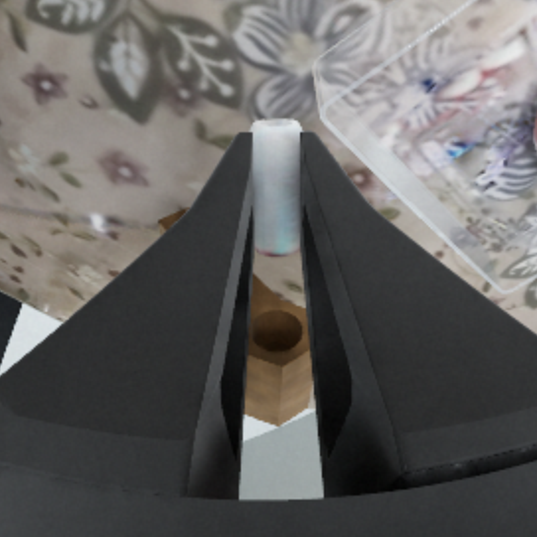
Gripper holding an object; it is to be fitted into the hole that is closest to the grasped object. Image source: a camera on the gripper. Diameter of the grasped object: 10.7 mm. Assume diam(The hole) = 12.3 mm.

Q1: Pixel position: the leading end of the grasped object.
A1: (277, 248)

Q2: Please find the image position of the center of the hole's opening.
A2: (276, 330)

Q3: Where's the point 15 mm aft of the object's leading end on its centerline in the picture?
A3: (276, 184)

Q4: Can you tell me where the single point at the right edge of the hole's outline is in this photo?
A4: (303, 331)

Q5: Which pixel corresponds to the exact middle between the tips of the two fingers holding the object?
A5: (276, 153)

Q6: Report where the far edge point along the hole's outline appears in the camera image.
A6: (277, 309)

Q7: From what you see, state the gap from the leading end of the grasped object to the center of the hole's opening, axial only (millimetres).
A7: 24.0 mm

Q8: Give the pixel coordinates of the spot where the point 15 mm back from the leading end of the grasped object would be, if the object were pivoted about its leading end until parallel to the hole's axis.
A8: (278, 201)

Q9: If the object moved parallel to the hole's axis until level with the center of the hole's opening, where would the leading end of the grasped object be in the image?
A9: (275, 307)

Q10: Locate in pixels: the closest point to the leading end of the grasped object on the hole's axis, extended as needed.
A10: (278, 273)

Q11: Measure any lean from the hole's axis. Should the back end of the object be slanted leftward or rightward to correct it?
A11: It should be slanted rightward.

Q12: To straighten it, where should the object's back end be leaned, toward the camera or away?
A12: It should be leaned toward the camera.

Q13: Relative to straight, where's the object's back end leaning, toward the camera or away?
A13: It's leaning away from the camera.

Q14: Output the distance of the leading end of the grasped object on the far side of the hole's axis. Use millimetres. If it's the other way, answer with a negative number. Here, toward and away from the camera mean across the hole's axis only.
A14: +6.9

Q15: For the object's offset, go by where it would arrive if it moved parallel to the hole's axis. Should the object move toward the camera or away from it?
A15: toward
